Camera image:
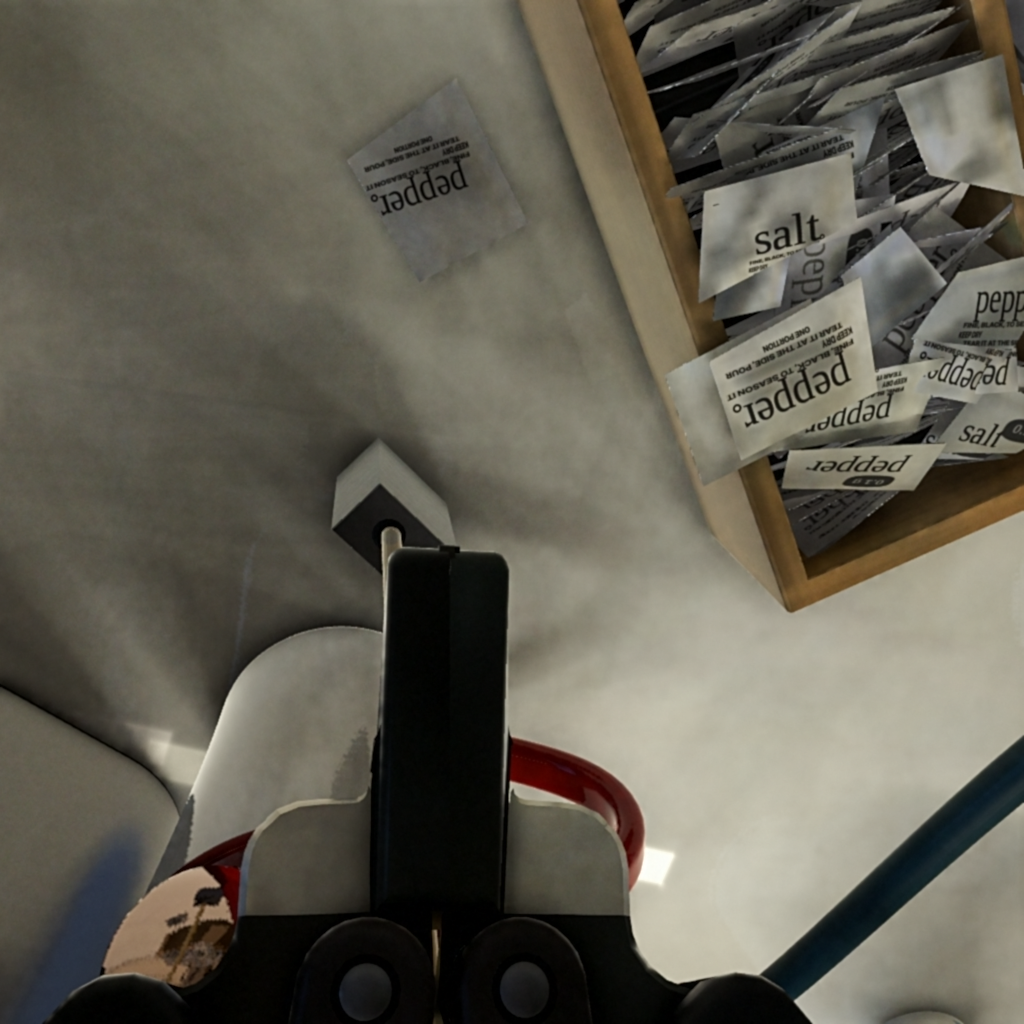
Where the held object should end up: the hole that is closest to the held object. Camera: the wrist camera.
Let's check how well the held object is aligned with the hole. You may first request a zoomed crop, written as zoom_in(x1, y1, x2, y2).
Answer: zoom_in(340, 450, 440, 550)
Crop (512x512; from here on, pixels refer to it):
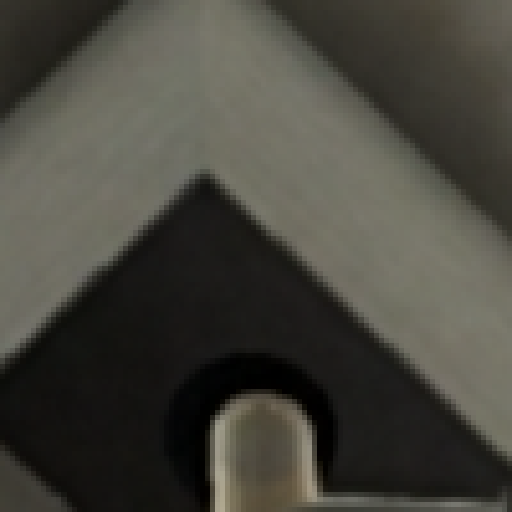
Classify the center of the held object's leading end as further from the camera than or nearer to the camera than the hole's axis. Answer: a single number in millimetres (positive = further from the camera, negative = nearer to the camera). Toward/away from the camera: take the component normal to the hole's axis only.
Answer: -1.9
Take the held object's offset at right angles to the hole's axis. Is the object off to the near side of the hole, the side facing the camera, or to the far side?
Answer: near
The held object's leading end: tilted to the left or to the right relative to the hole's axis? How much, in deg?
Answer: 0°
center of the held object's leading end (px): (261, 433)
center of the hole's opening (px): (250, 434)
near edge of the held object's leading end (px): (258, 387)
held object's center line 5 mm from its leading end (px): (263, 469)
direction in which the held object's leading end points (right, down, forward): [-0.14, -0.33, 0.94]
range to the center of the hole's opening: 25.2 cm
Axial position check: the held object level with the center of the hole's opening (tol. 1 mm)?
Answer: no
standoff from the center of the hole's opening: 5.1 mm
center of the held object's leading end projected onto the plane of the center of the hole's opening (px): (259, 398)
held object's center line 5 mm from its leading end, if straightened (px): (263, 468)
